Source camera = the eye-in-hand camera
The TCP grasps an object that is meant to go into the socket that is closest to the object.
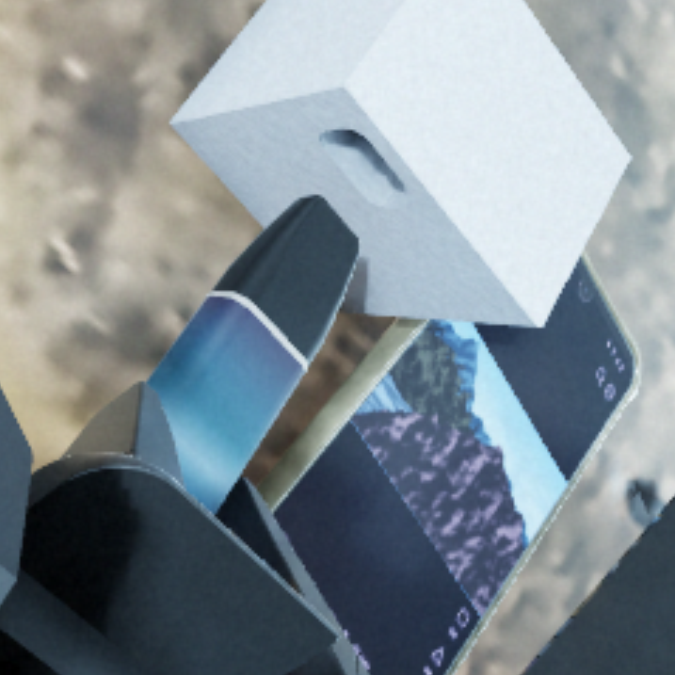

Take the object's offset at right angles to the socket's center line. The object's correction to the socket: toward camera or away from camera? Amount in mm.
Away from camera, 2.4 mm.
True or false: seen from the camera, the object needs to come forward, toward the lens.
False
